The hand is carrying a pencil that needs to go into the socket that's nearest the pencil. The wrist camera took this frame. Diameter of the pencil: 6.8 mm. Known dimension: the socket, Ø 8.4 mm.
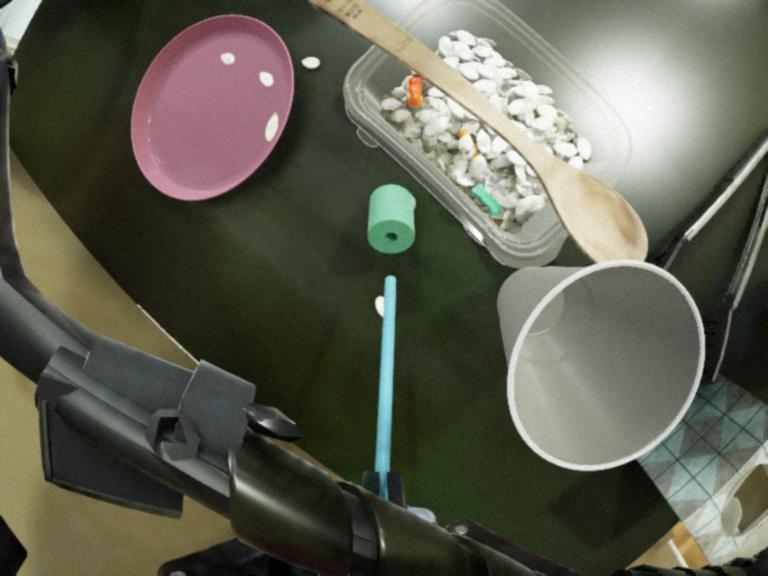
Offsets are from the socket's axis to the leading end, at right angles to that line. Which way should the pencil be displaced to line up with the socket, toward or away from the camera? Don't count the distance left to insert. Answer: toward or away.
toward
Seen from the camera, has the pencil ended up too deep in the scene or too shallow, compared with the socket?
Too deep
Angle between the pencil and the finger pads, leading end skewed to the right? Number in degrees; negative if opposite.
0
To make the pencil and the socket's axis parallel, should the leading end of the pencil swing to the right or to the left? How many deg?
Left, 1 degree
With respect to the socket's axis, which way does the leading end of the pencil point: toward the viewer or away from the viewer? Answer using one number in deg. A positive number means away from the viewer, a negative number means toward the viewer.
-1
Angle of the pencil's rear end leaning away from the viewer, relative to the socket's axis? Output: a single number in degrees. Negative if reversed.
1
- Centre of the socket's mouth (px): (391, 237)
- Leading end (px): (390, 278)
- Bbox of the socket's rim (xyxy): [384, 232, 397, 241]
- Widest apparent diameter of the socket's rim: 13 px
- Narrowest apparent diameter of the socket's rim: 9 px
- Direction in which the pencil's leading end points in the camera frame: [0.04, -0.78, 0.62]
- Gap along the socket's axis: 30.5 mm
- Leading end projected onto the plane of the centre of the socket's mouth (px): (391, 244)
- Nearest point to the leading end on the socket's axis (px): (390, 271)
